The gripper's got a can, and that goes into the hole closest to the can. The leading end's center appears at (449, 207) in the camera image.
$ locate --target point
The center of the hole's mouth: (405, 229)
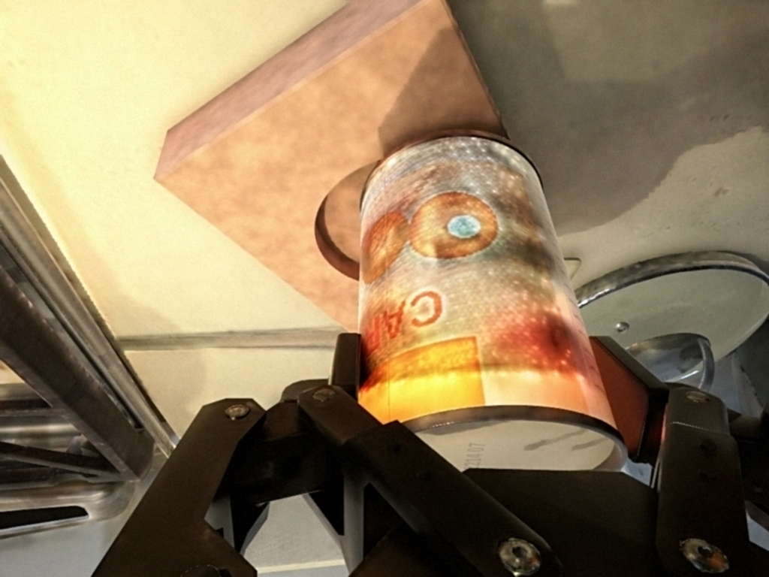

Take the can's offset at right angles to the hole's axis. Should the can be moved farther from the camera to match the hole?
Yes
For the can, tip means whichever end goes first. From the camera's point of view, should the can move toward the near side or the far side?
Toward the far side.
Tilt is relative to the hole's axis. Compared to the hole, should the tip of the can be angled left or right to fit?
Left.
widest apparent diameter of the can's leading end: 184 px
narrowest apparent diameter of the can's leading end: 135 px
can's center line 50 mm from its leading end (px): (462, 304)
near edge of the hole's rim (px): (385, 158)
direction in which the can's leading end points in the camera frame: [-0.01, -0.78, 0.62]
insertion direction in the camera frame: [-0.10, -0.78, 0.62]
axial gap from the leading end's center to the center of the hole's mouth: 5 mm
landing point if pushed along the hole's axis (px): (447, 199)
